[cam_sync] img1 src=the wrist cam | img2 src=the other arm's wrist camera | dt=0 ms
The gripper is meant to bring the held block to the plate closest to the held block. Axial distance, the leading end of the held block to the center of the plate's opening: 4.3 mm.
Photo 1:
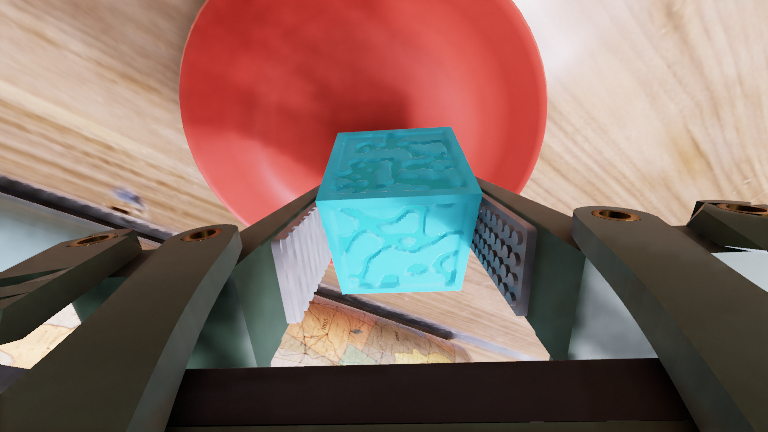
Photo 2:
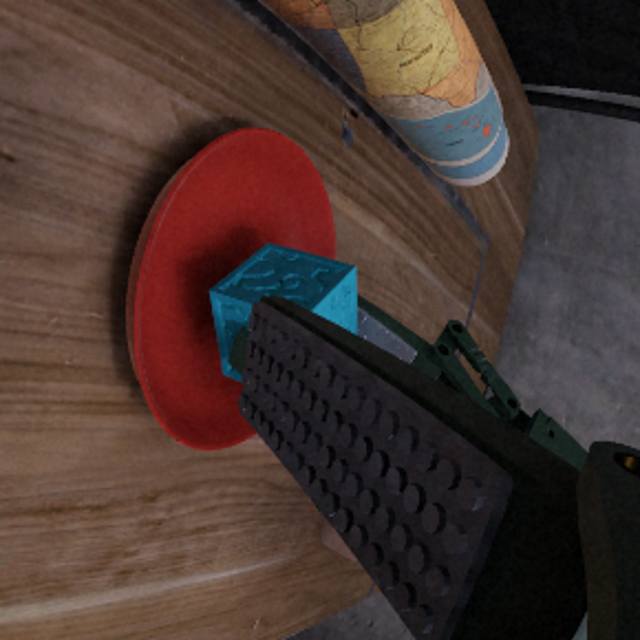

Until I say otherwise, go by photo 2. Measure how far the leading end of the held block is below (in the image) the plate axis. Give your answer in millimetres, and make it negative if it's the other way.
8

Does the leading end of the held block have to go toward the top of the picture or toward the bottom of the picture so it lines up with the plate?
Up

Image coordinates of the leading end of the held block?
x=246, y=308

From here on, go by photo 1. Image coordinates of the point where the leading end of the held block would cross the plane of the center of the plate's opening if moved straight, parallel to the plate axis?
x=395, y=172

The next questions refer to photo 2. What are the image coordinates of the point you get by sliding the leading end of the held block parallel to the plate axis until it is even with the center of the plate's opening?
x=239, y=306

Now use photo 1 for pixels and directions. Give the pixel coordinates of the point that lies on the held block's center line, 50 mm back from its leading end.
x=399, y=253

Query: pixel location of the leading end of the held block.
x=395, y=177

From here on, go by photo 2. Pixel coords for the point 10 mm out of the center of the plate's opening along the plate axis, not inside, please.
x=271, y=299

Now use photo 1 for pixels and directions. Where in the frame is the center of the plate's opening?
x=368, y=172

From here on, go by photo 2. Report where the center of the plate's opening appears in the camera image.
x=255, y=295

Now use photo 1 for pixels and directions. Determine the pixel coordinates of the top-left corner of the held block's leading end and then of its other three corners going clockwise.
x=338, y=132, x=451, y=126, x=441, y=213, x=353, y=217

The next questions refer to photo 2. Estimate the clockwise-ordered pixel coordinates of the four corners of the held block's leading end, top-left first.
x=208, y=290, x=267, y=242, x=277, y=323, x=222, y=374

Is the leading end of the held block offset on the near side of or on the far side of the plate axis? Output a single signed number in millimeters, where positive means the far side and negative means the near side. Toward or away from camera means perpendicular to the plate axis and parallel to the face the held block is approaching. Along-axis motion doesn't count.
-12

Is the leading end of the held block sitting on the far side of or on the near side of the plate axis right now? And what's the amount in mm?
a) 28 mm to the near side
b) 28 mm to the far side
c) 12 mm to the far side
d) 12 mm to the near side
d

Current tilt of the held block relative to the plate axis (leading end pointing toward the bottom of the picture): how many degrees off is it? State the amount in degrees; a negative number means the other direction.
-1

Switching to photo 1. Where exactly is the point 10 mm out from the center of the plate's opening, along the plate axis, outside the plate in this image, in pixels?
x=367, y=184

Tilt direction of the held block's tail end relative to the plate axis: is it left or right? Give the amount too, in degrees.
Left, 1°
